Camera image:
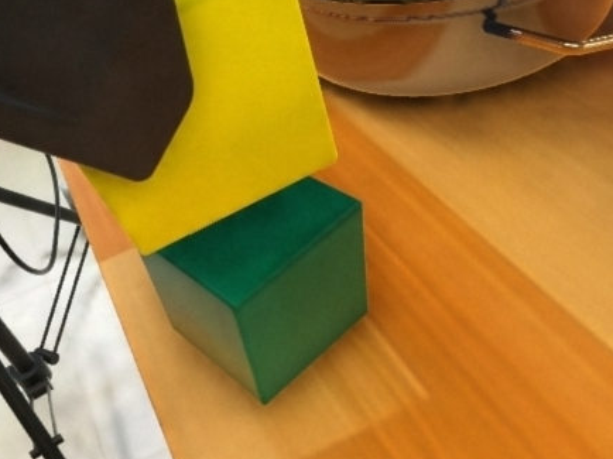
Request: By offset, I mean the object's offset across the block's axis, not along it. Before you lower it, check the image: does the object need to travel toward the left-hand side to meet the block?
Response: No

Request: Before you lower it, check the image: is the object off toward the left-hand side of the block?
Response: Yes

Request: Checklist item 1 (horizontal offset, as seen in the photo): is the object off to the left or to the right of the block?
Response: Left

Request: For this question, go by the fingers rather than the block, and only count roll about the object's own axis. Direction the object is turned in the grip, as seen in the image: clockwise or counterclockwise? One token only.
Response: clockwise

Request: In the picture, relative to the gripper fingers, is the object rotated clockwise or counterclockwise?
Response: It's rotated clockwise.

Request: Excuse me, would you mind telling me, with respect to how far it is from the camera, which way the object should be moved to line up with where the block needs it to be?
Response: Farther from the camera

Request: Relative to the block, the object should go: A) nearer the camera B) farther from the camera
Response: B

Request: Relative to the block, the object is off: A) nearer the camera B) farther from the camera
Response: A

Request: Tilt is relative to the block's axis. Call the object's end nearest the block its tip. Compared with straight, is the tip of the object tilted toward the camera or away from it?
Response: The tip is tilted 5° away from the camera.

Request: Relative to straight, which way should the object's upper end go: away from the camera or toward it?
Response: Its upper end should go away from the camera.

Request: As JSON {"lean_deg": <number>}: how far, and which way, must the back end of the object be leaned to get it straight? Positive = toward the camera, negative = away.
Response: {"lean_deg": -5}

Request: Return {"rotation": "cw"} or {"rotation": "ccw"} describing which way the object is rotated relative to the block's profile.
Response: {"rotation": "cw"}

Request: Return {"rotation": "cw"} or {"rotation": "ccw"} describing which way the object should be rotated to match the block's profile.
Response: {"rotation": "ccw"}

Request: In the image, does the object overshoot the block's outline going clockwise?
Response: Yes.

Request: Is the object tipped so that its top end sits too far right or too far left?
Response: left
